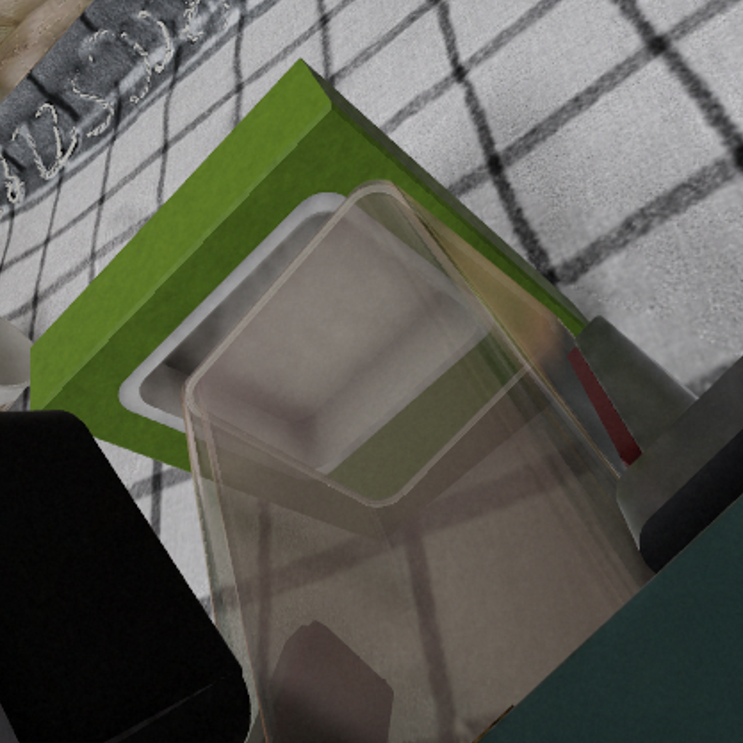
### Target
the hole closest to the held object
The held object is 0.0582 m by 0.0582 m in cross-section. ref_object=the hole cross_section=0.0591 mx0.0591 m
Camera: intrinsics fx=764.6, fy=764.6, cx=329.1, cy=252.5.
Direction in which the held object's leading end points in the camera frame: [-0.23, -0.44, 0.87]
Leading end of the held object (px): (378, 361)
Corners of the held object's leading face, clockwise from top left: (372, 164), (570, 326), (383, 514), (167, 400)

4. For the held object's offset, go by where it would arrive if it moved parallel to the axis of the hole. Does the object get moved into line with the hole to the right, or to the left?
left

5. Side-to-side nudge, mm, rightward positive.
-11 mm

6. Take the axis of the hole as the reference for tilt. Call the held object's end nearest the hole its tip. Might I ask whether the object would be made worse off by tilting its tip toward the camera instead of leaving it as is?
No

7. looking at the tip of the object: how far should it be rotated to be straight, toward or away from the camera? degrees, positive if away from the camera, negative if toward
-11.3°
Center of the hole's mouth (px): (318, 357)
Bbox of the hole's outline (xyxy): [127, 200, 487, 475]
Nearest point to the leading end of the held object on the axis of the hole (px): (343, 417)

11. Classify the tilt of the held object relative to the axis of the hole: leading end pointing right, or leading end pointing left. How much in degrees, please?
0.6° right

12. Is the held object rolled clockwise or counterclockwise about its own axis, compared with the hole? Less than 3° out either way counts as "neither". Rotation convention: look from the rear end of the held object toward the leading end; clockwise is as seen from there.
neither

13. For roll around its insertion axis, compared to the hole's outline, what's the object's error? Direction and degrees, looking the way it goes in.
Counterclockwise 2.1°

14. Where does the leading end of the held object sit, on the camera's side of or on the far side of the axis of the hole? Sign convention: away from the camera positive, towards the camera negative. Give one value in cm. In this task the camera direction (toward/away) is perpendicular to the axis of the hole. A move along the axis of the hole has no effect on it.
-1.1
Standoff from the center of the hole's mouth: 1.8 cm
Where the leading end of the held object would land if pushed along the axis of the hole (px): (349, 304)
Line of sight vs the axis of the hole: 47.3°
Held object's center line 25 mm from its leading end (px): (420, 444)
